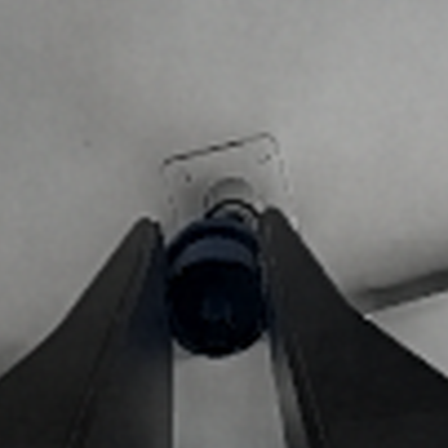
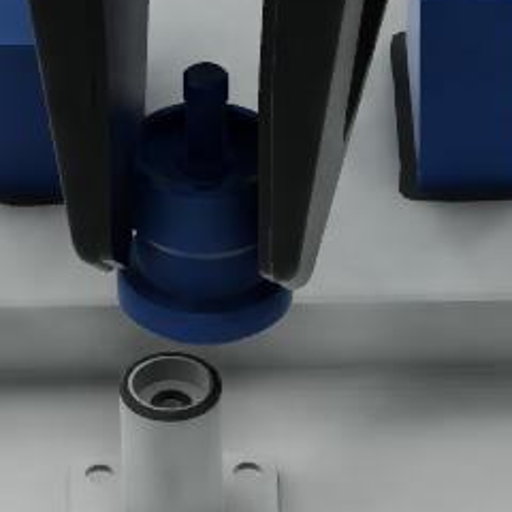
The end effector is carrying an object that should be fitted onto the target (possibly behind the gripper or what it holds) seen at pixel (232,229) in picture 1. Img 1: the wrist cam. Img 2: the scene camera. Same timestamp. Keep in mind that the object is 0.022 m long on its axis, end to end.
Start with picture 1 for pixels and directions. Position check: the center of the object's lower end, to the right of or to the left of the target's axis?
Left
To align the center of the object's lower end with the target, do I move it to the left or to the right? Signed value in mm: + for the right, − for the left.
2.2
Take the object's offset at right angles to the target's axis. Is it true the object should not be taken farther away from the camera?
Yes
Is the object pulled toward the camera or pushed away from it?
pushed
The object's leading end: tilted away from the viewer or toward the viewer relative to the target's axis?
Toward
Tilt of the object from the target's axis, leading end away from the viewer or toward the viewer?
Toward
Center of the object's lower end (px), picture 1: (216, 267)
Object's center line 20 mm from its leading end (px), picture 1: (216, 325)
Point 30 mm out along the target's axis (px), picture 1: (235, 295)
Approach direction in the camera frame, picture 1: [-0.03, -0.03, 1.00]
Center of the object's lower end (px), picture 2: (205, 295)
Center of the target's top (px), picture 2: (170, 382)
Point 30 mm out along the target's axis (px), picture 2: (162, 95)
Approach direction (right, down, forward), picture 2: [-0.07, 0.72, 0.69]
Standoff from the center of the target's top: 7.0 mm
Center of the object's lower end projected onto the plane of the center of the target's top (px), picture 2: (206, 360)
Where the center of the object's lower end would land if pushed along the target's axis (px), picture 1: (217, 253)
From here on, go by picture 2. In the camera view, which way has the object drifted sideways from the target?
To the right
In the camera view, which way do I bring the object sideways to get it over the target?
To the left
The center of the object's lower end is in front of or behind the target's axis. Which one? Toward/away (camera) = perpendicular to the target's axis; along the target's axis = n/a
Behind
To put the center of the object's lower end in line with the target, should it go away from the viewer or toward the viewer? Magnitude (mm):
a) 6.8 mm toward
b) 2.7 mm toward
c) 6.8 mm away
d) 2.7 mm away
b
